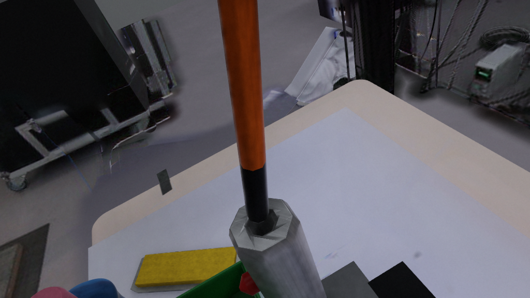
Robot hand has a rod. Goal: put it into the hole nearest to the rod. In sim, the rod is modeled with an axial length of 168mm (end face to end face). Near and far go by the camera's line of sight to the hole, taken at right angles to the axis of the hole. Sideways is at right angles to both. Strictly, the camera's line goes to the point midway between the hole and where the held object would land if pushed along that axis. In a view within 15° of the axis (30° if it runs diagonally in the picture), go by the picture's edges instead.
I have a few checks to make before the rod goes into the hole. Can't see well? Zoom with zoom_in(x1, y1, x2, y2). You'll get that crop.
zoom_in(210, 170, 310, 270)
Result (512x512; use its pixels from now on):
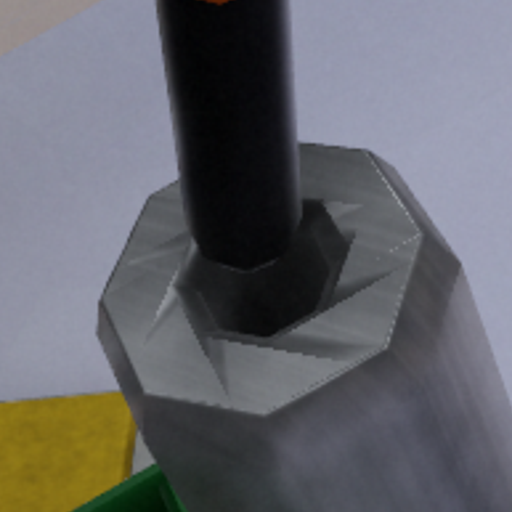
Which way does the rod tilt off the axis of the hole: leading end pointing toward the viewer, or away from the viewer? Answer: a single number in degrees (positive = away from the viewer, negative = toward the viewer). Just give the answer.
6.5
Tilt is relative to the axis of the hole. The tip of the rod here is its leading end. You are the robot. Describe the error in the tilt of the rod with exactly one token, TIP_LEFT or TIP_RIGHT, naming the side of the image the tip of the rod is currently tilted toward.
TIP_LEFT
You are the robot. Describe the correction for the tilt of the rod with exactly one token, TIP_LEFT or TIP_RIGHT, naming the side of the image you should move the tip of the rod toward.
TIP_RIGHT
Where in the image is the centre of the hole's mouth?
x=259, y=265
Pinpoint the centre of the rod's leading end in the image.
x=246, y=246
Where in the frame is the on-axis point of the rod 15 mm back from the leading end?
x=232, y=101
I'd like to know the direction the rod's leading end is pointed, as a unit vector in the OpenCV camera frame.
[0.04, 0.72, 0.69]
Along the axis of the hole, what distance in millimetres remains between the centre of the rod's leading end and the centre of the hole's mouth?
2.4 mm
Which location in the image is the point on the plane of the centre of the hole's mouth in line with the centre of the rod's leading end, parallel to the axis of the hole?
x=256, y=267
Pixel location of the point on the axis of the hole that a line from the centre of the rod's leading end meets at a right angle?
x=249, y=245
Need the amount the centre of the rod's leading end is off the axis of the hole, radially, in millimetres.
0.2
